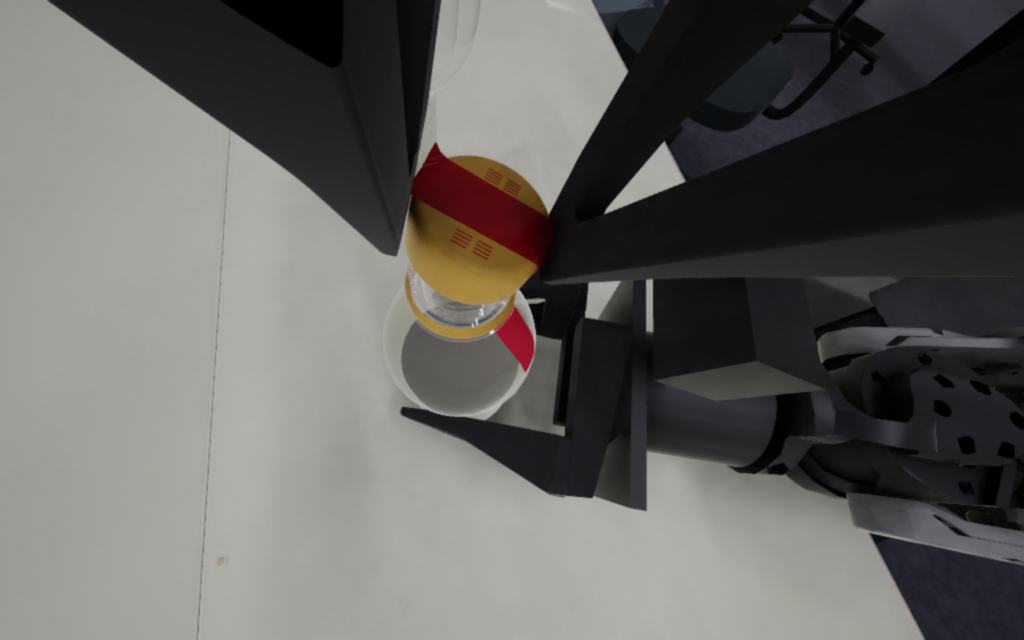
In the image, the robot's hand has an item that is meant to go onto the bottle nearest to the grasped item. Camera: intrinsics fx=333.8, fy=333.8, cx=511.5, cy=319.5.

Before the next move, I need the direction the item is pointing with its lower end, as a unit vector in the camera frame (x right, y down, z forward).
[-0.36, 0.32, 0.88]
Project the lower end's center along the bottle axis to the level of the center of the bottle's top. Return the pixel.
[471, 258]
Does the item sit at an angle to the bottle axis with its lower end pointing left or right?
Left
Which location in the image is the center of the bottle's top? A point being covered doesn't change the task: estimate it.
[462, 258]
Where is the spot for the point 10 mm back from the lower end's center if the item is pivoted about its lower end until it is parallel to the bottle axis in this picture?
[473, 216]
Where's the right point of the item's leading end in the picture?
[530, 256]
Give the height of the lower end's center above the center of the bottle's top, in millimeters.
6
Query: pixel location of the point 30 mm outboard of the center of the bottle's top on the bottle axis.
[464, 157]
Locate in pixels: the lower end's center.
[471, 245]
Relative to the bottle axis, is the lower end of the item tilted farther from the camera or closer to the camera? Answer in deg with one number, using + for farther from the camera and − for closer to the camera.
2
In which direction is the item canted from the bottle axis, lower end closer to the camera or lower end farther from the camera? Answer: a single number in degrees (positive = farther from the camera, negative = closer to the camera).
2
